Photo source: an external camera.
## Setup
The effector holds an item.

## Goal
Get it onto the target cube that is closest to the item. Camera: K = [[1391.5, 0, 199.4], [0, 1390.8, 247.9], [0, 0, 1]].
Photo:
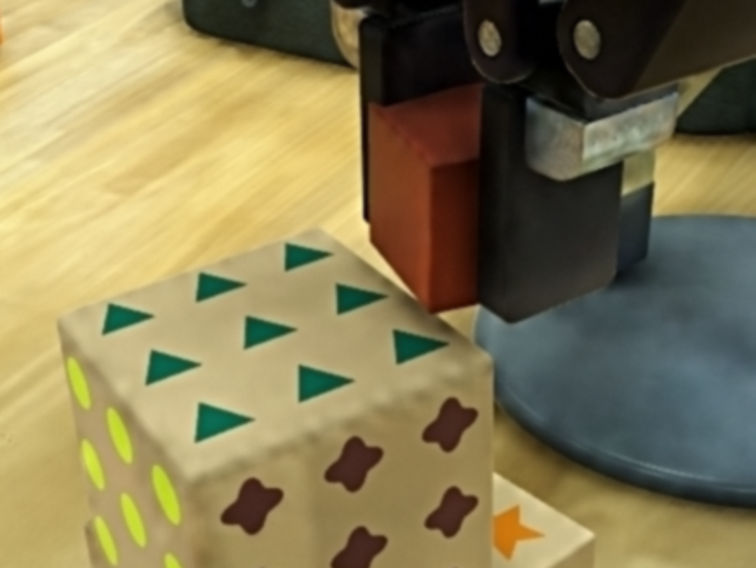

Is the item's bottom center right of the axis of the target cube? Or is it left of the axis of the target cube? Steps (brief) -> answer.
Bottom at (468, 263), target cube at (263, 331)
Gap along the axis ≈ 6.8 mm
Pushed straight on, it lands at (468, 298)
Its miss has a component of 206.8 px right
Scale that way ≈ 6.13 px/mm
Offset = 206.8 / 6.13 = 33.7 mm
Answer: right
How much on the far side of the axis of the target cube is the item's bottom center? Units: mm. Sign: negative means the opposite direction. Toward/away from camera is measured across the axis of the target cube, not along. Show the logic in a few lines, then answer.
Bottom at (468, 263), target cube at (263, 331)
Gap along the axis ≈ 6.8 mm
Pushed straight on, it lands at (468, 298)
Its miss has a component of 23.9 px away from the camera
Scale that way ≈ 3.27 px/mm
Offset = 23.9 / 3.27 = 7.3 mm
Answer: 7.3
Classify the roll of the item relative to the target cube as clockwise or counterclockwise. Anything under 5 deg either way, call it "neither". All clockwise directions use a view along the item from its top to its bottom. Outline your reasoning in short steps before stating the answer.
Across its bottom, its midline runs from (397, 277) to (538, 248)
Matched to the target cube, that would run from (404, 284) to (530, 242)
So it's rolled about 11° clockwise
Answer: clockwise
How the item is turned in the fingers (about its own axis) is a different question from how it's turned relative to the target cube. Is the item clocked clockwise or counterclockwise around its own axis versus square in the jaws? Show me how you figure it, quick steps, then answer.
Across its bottom, its midline runs from (397, 277) to (538, 248)
Square in the fingers, that would run from (404, 285) to (529, 242)
So it's rolled about 12° clockwise
Answer: clockwise
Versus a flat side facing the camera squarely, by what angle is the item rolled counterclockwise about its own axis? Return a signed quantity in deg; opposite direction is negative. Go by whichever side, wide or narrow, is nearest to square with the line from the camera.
26
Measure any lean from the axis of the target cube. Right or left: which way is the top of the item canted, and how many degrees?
Right, 2 degrees
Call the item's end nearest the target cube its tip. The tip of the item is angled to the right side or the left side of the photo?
It is angled to the left side.
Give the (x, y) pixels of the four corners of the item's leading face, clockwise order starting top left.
(368, 242), (503, 215), (576, 285), (429, 316)
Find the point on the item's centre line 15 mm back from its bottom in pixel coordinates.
(471, 180)
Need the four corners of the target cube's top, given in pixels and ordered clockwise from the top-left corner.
(53, 310), (319, 221), (496, 353), (189, 474)
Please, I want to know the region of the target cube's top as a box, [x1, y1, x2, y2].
[53, 221, 496, 474]
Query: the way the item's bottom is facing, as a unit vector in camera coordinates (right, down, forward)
[0.07, 0.87, 0.49]
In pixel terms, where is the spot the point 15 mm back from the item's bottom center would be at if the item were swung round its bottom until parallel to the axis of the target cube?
(468, 181)
